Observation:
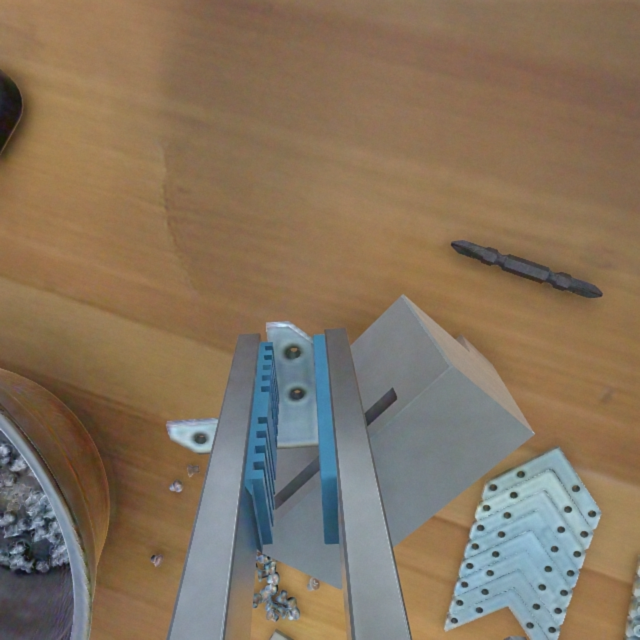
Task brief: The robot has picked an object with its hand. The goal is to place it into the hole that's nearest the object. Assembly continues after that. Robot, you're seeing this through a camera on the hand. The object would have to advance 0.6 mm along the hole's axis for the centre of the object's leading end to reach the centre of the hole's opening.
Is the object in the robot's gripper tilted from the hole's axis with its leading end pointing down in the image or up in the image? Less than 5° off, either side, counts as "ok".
ok
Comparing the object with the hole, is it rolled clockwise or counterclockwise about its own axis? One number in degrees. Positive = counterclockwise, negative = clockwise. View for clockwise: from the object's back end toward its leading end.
-7
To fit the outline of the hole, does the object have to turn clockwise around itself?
no
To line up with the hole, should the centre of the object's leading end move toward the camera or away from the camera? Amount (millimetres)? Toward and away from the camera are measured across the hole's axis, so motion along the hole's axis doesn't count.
5 mm toward
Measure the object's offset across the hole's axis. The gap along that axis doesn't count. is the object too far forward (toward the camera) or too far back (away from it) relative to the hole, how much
too far back, 5 mm
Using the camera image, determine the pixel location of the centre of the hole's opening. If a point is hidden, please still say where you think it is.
(332, 450)
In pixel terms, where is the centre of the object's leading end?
(323, 444)
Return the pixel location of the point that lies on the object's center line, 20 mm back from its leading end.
(273, 413)
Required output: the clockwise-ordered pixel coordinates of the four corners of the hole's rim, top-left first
(274, 496), (392, 386), (398, 398), (275, 510)
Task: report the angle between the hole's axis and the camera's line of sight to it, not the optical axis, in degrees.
57
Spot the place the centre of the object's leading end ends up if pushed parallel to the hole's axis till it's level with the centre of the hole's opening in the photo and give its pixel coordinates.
(324, 445)
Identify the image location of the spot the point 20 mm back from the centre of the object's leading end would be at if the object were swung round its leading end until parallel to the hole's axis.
(273, 413)
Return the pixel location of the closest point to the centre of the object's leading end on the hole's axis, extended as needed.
(330, 449)
